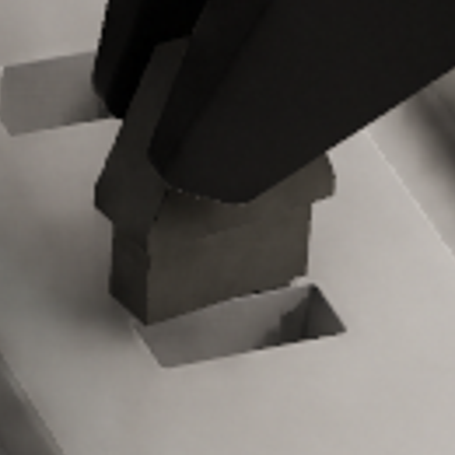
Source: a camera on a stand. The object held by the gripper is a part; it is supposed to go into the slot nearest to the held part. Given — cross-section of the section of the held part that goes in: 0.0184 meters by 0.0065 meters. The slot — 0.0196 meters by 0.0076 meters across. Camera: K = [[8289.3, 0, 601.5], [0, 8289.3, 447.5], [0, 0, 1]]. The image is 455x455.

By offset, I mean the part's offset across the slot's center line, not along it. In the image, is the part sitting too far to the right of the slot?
No
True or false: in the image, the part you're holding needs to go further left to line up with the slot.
False
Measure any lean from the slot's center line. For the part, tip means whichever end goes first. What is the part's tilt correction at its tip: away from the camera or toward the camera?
The tip needs 5° away from the camera.
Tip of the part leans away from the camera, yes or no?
No
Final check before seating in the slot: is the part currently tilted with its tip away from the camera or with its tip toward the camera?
It is tilted with its tip 5° toward the camera.
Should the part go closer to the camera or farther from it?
Closer
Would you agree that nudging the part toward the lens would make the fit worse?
No
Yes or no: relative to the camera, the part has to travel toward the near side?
Yes
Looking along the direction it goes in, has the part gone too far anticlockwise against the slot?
Yes
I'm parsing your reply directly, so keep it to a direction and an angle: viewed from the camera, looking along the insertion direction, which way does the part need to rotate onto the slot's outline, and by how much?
clockwise 8°
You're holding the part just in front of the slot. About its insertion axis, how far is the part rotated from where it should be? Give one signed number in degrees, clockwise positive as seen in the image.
-8°
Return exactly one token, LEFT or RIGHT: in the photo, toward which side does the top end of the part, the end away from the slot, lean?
LEFT
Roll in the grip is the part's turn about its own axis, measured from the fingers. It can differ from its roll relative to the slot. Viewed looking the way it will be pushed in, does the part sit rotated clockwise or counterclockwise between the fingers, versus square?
counterclockwise
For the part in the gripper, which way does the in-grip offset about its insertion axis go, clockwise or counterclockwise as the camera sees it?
counterclockwise
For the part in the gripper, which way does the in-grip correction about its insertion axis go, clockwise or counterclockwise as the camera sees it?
clockwise
